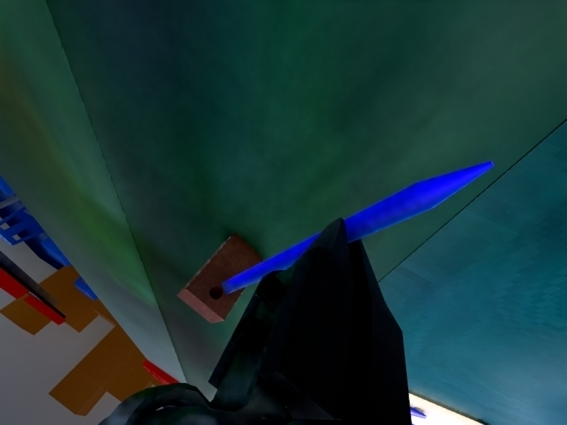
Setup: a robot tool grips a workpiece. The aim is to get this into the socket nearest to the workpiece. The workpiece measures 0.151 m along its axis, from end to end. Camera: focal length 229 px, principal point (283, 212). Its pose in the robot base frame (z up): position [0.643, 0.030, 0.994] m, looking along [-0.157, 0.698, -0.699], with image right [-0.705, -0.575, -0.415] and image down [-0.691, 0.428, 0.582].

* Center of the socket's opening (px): (216, 292)
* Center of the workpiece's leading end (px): (224, 288)
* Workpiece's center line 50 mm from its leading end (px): (262, 270)
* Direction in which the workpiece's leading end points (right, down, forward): [-0.59, 0.42, 0.69]
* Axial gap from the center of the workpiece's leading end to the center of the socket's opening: 8.7 mm
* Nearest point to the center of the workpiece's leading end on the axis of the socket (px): (220, 290)
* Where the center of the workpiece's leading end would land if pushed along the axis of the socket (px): (219, 291)
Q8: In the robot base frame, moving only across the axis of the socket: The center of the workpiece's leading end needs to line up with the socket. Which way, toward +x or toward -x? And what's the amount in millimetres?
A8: +x, 1.1 mm
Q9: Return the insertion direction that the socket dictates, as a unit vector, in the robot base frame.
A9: [0.00, 1.00, 0.00]
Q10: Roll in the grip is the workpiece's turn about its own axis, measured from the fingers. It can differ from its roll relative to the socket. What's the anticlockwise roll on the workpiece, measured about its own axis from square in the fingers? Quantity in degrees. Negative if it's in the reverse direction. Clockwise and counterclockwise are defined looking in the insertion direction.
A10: -24.9
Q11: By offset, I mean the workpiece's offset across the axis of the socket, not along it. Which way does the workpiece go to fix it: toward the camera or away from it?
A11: Toward the camera, 2.4 mm.
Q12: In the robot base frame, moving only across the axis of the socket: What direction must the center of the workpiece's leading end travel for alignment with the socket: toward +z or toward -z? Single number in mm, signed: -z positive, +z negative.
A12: -2.1
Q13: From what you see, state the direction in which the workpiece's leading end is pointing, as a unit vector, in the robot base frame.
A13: [0.02, 1.00, 0.01]
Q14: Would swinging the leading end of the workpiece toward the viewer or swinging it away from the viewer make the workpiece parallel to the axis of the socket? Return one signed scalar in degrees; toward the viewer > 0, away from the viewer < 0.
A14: -0.9
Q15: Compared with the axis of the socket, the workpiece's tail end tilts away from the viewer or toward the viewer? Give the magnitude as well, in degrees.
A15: Away, 0.9°
